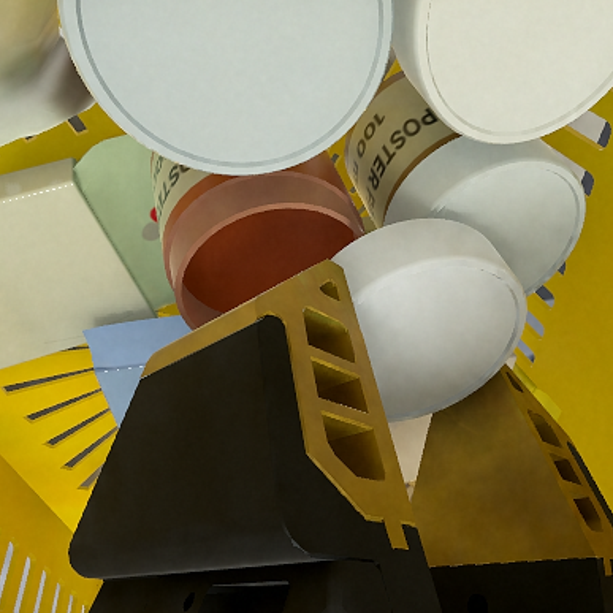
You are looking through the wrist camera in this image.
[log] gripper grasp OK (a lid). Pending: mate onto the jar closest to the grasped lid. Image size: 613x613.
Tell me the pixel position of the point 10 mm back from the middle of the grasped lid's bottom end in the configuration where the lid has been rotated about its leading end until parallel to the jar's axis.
(418, 337)
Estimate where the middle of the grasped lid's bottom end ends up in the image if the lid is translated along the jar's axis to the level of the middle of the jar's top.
(388, 279)
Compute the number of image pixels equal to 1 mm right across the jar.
4.1
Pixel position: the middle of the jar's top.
(280, 286)
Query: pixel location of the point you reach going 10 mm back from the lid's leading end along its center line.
(417, 336)
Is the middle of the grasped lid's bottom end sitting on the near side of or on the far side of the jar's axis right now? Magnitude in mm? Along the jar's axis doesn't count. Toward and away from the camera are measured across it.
13 mm to the far side
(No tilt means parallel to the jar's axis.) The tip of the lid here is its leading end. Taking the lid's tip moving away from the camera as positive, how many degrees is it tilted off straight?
3°
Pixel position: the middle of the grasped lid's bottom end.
(403, 309)
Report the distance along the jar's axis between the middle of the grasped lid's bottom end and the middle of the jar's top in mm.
12 mm
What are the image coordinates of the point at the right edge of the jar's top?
(372, 248)
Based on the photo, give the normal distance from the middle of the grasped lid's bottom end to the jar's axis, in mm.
29
